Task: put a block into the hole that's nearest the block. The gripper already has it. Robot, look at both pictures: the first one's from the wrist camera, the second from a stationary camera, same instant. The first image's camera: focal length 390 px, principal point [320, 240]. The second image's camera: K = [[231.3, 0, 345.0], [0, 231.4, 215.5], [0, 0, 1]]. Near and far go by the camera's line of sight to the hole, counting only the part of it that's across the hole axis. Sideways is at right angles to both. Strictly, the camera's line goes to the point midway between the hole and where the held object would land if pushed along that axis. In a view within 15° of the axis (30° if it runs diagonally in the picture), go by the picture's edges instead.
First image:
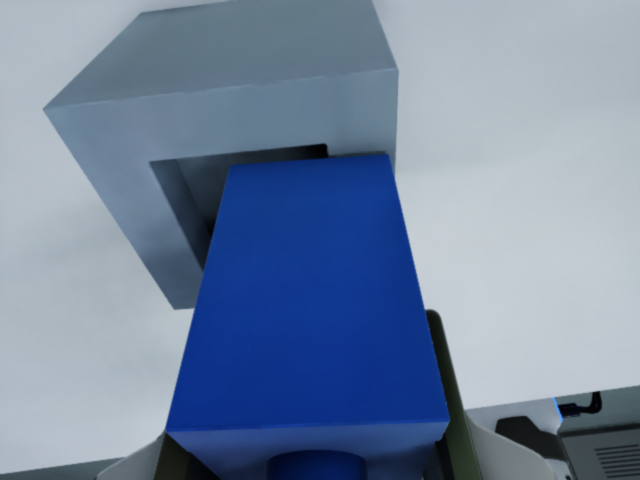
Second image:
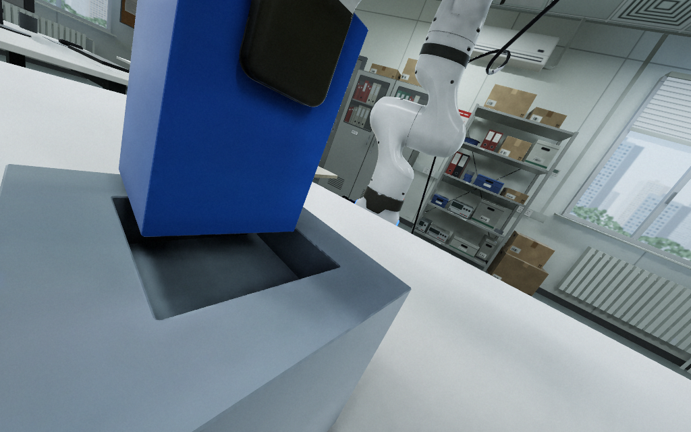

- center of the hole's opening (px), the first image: [256, 220]
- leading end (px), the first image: [315, 217]
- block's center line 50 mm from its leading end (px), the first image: [315, 367]
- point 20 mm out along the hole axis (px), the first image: [249, 266]
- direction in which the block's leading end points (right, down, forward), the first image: [-0.01, -0.73, 0.68]
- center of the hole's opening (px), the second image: [235, 234]
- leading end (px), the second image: [211, 202]
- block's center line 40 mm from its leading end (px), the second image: [239, 87]
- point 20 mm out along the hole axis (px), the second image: [251, 176]
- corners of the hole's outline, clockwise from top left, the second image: [110, 196], [265, 202], [341, 266], [155, 321]
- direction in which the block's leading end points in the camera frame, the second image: [-0.38, 0.88, 0.28]
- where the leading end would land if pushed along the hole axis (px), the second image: [210, 207]
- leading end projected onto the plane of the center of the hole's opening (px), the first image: [315, 213]
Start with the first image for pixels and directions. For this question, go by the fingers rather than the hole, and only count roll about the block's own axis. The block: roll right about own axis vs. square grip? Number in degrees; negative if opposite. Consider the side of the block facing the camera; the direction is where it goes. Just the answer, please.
1
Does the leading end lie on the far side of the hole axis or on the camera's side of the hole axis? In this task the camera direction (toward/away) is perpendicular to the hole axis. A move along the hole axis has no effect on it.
camera's side
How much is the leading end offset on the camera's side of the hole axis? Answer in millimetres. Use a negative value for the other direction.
5.0
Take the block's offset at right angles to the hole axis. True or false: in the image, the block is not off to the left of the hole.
True
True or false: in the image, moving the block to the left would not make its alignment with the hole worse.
True
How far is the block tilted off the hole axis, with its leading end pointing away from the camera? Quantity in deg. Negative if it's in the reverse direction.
-1
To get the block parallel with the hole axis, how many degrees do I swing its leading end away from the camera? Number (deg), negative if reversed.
1
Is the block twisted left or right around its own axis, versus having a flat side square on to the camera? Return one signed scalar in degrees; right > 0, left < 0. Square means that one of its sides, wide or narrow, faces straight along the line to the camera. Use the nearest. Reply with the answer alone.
-5
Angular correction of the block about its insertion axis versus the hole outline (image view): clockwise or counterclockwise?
counterclockwise
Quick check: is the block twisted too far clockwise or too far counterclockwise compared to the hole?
clockwise
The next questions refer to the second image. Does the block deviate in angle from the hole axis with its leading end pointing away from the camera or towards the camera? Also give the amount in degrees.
0°
